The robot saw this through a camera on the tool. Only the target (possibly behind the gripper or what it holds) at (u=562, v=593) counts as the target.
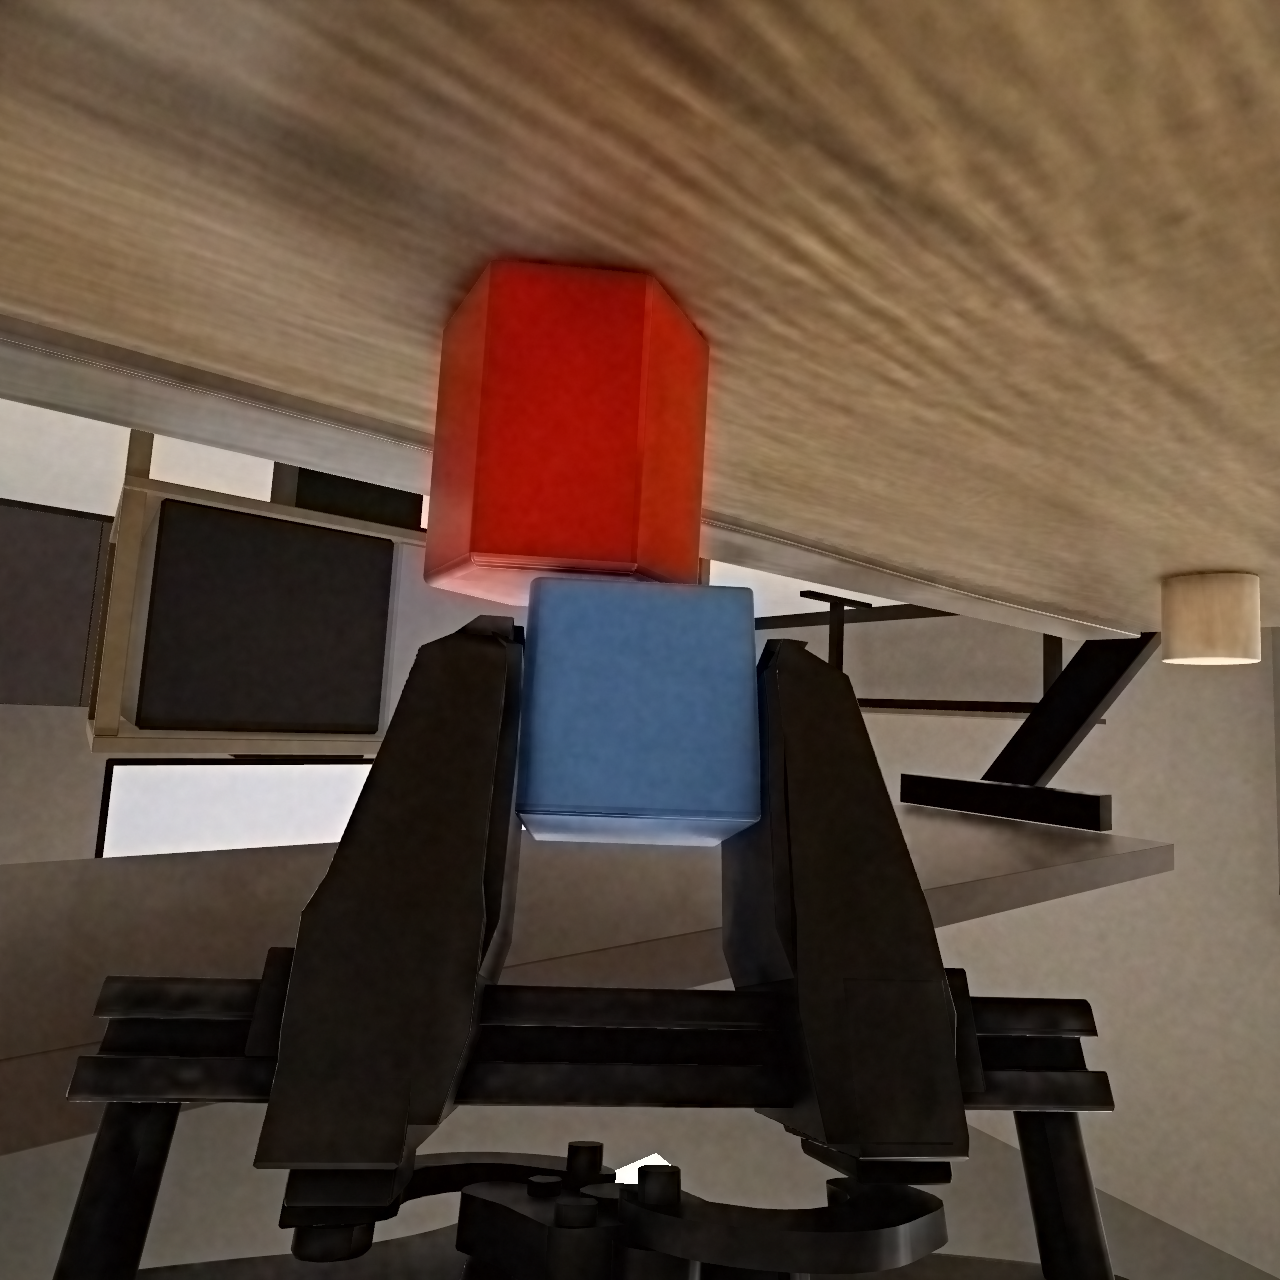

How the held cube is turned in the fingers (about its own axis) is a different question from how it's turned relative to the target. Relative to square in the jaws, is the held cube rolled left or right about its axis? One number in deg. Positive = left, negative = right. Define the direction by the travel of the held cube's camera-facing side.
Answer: 3
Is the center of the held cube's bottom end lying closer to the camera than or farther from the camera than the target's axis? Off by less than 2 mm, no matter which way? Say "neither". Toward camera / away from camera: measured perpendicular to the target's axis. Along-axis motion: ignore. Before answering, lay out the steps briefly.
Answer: Leading end at (635, 625), target at (562, 593)
Gap along the axis ≈ 5.2 mm
Pushed straight on, it lands at (637, 589)
Its miss has a component of 8.7 px closer to the camera
Scale that way ≈ 1.06 px/mm
Offset = 8.7 / 1.06 = 8.2 mm
=> Closer
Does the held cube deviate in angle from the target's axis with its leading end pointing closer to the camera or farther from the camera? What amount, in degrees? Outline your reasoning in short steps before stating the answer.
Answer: If it were straight, the held cube would be seen about 83° from end-on
It's seen about 68° from end-on
Its tail end leans 83 - 68 = 15° closer to the camera, so its leading end points farther from the camera
=> 15° farther
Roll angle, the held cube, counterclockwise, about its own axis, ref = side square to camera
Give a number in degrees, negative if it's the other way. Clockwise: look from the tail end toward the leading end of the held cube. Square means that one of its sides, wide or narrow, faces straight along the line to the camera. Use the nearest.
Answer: -3
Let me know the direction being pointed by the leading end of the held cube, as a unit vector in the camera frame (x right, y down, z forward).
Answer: [0.03, -0.93, 0.36]
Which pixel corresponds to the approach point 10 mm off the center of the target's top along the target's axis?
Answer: (558, 658)
